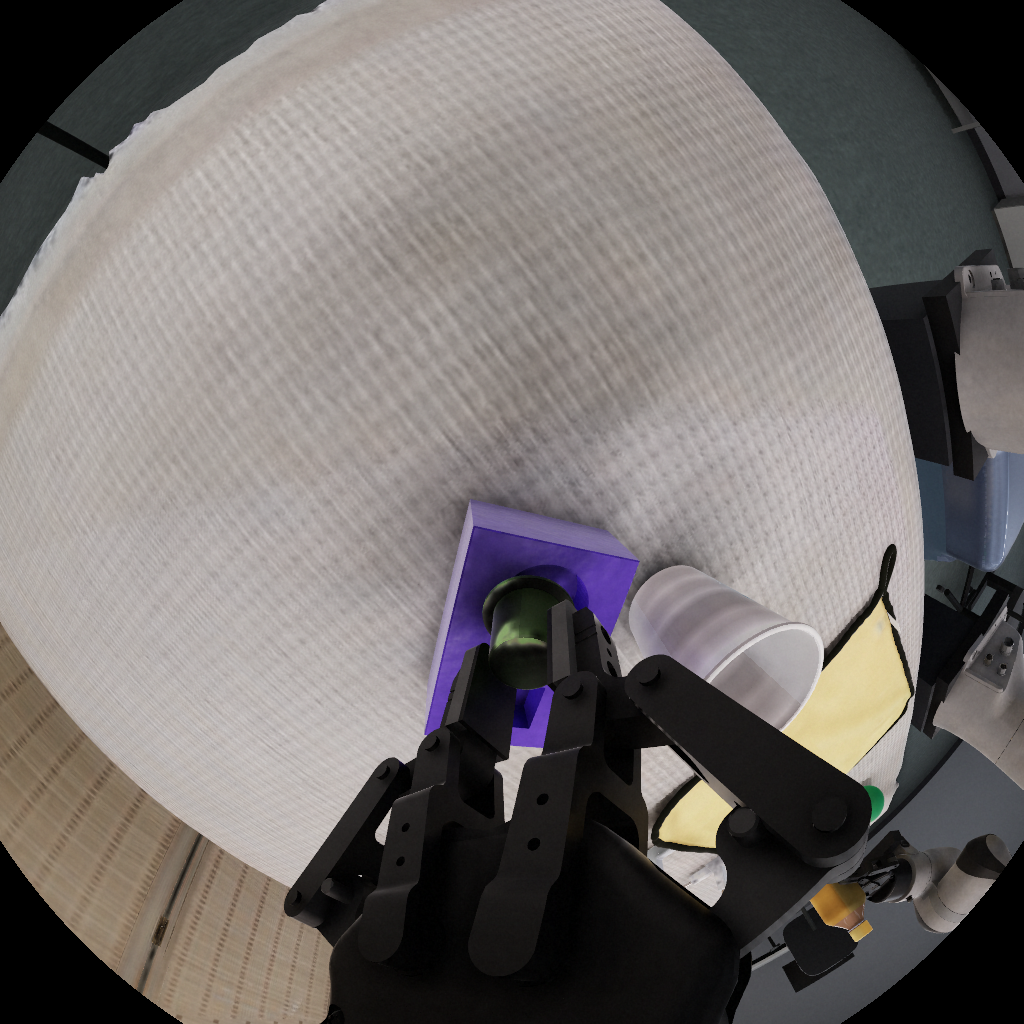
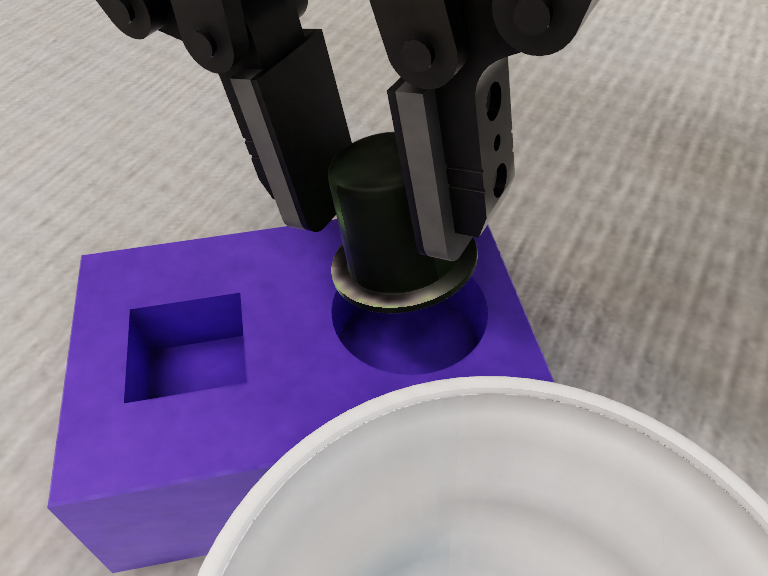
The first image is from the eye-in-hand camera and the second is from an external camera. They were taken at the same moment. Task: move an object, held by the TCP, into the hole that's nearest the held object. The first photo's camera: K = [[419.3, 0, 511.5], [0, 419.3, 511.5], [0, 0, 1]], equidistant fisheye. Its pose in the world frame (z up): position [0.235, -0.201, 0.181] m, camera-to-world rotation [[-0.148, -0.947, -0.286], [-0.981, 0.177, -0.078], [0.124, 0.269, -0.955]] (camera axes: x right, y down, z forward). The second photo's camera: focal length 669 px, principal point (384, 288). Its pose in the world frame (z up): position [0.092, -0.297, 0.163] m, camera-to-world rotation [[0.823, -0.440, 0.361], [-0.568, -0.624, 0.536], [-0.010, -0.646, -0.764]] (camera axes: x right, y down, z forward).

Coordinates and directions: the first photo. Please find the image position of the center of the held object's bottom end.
(529, 614)

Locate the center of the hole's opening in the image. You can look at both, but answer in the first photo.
(543, 607)

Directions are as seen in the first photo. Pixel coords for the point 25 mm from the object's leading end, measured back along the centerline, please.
(525, 658)

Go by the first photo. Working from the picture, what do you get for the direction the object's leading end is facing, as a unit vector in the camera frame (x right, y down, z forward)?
[0.07, -0.36, 0.93]

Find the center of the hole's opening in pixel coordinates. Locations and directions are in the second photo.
(409, 308)

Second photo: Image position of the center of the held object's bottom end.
(404, 262)

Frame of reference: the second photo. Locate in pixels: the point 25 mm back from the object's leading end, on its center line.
(384, 172)

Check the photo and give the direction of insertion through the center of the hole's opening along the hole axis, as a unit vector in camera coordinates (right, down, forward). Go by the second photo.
[0.01, 0.65, 0.76]

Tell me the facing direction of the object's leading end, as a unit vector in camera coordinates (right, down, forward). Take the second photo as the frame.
[0.18, 0.73, 0.66]

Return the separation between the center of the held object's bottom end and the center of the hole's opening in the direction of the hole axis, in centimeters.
0.8 cm

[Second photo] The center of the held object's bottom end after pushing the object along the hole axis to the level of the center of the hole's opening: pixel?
(403, 285)

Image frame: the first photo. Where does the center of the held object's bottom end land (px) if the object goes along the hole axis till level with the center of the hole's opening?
(525, 604)

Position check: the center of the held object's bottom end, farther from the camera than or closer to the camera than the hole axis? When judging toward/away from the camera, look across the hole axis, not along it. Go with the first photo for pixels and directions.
closer

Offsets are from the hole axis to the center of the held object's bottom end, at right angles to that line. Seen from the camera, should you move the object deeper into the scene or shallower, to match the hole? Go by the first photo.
Deeper

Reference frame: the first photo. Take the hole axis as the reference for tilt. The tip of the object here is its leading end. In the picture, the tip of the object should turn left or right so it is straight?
left

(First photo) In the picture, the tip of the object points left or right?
right

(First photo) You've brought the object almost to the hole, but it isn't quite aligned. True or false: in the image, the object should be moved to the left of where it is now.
False

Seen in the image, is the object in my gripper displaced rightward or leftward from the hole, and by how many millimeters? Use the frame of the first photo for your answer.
Leftward, 6 mm

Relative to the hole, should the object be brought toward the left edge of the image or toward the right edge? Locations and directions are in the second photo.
It should be brought toward the right edge.

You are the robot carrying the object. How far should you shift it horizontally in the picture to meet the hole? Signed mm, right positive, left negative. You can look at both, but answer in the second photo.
+1 mm
